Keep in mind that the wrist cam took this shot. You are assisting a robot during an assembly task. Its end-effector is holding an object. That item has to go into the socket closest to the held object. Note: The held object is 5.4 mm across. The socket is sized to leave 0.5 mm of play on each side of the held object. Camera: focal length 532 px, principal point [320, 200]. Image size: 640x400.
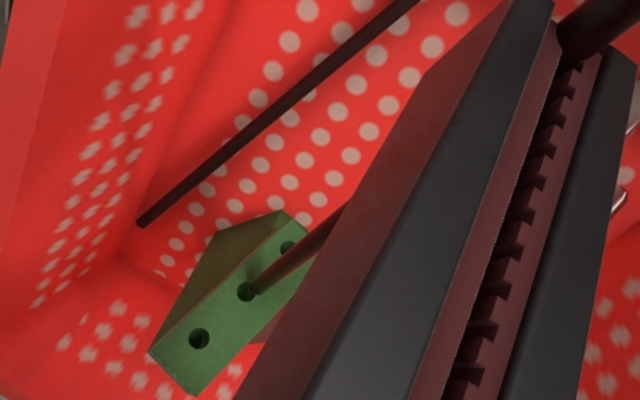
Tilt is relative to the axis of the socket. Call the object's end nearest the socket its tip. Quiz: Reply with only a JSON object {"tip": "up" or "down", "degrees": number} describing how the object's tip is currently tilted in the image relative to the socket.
{"tip": "down", "degrees": 6}
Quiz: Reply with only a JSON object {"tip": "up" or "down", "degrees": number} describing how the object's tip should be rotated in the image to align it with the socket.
{"tip": "up", "degrees": 6}
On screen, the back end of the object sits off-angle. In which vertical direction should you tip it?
Down
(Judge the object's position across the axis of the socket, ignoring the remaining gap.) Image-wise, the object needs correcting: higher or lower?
Lower
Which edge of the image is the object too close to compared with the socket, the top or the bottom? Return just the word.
top
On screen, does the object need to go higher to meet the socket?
No
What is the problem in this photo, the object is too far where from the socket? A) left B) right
B
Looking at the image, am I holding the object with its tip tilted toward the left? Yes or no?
Yes
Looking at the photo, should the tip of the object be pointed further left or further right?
It should be pointed further right.
